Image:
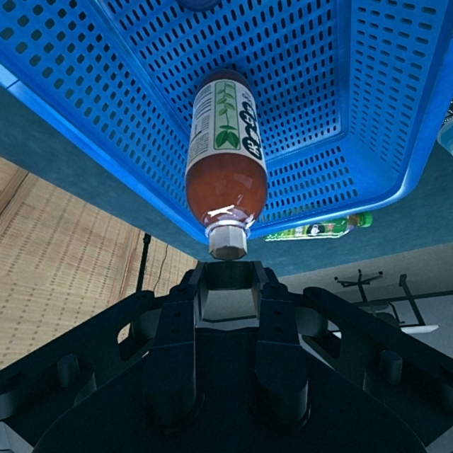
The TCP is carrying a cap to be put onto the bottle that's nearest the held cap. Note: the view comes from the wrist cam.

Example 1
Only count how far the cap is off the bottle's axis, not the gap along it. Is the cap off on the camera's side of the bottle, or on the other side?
the other side

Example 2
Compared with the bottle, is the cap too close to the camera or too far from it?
Too far

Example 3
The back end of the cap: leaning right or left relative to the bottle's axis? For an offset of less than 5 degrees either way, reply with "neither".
neither

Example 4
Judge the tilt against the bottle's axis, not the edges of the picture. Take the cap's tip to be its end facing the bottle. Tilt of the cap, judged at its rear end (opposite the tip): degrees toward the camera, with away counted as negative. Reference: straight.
-17°

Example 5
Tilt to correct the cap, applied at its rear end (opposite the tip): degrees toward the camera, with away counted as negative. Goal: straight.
17°

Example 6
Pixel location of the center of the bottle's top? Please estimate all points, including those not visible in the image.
x=228, y=253

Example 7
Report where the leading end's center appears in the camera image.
x=228, y=262

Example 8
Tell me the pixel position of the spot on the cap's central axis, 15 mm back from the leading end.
x=229, y=286

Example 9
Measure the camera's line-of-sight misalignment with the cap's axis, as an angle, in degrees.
85 degrees

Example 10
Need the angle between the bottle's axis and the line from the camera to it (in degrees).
65 degrees

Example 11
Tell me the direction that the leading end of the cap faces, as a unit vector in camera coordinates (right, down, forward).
[-0.03, -0.97, 0.25]

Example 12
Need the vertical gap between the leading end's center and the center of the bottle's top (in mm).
5.3 mm

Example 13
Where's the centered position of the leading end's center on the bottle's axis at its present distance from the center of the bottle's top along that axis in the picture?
x=228, y=261

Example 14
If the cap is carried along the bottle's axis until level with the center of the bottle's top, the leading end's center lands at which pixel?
x=228, y=255
